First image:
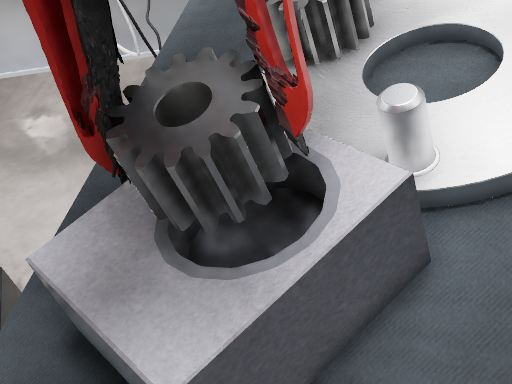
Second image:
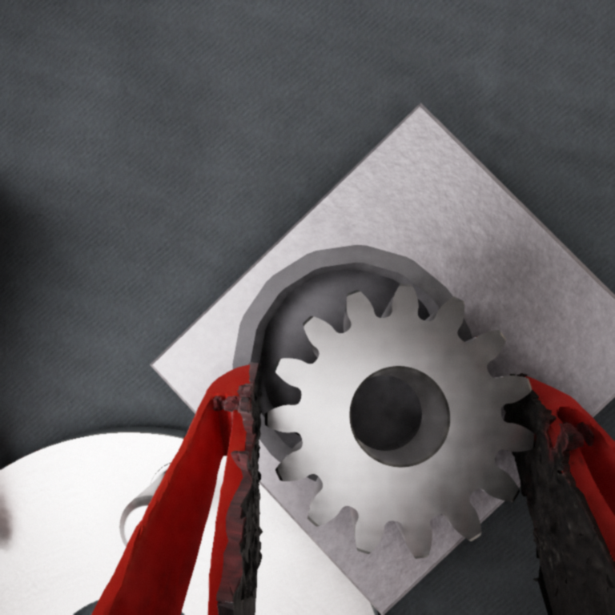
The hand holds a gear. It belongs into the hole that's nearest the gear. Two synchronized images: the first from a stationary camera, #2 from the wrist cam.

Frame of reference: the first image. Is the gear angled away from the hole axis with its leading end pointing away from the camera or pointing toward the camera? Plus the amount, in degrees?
away, 7°
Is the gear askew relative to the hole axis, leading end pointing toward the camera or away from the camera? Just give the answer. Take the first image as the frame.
away
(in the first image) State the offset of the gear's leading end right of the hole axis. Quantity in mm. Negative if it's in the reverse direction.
-2.9
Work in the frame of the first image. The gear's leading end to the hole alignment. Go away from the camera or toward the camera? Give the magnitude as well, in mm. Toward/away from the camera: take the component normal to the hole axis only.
toward, 10.5 mm
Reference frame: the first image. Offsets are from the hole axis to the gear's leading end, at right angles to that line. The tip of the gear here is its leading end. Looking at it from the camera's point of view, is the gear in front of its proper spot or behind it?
behind
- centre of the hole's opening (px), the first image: [244, 204]
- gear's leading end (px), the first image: [218, 170]
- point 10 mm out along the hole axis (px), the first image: [233, 177]
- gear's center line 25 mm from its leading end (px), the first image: [183, 105]
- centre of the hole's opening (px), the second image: [352, 365]
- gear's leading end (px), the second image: [384, 412]
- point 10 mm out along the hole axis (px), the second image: [354, 369]
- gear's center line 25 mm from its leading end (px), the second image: [399, 415]
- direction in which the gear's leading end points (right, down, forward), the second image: [0.05, 0.17, 0.98]
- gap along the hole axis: 6.3 mm
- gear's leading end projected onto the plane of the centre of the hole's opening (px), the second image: [381, 407]
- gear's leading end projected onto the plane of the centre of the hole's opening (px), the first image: [225, 186]
